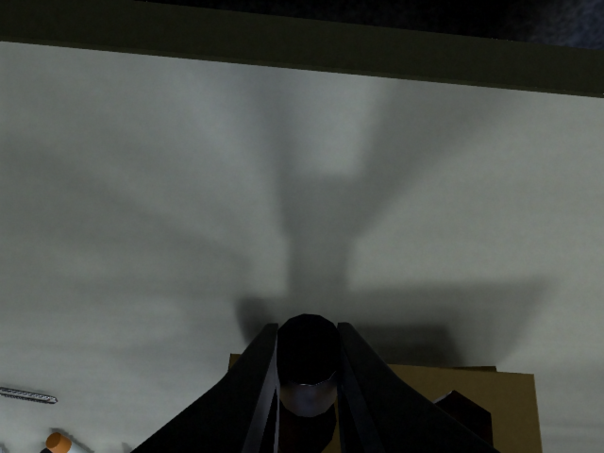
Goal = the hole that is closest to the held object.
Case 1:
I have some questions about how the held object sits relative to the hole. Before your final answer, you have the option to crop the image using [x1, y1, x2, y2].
[200, 233, 420, 453]
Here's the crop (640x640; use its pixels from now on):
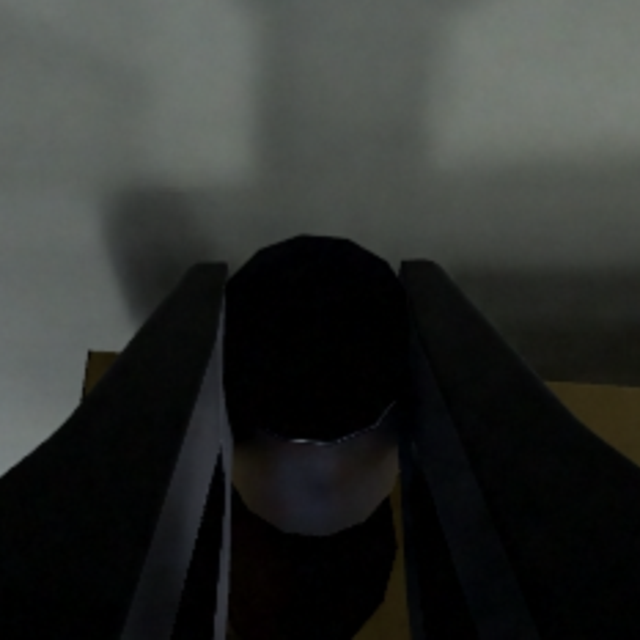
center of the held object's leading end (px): (313, 441)
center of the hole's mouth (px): (283, 538)
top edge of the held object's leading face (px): (312, 349)
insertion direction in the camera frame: [0.12, 0.43, 0.89]
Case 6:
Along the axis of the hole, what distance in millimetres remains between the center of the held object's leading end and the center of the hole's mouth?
Hard to tell from nearly end-on: about 0 to 9 mm. A side view would help.
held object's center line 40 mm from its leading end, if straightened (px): (256, 365)
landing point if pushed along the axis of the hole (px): (315, 444)
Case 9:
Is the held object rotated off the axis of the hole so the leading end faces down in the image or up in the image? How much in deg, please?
down, 2°
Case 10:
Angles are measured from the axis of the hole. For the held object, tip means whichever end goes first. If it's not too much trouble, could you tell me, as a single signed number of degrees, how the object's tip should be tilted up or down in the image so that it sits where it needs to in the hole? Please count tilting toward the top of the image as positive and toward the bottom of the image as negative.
+2°
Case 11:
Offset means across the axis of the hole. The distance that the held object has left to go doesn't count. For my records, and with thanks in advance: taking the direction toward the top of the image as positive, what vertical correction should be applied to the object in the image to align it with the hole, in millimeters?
-9.0 mm
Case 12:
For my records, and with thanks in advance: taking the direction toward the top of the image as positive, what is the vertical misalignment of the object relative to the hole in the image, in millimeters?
+9.0 mm
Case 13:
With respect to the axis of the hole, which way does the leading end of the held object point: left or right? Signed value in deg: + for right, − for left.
-6
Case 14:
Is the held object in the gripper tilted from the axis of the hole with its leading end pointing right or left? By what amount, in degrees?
left, 6°
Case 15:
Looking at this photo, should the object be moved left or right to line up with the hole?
It should be moved left.
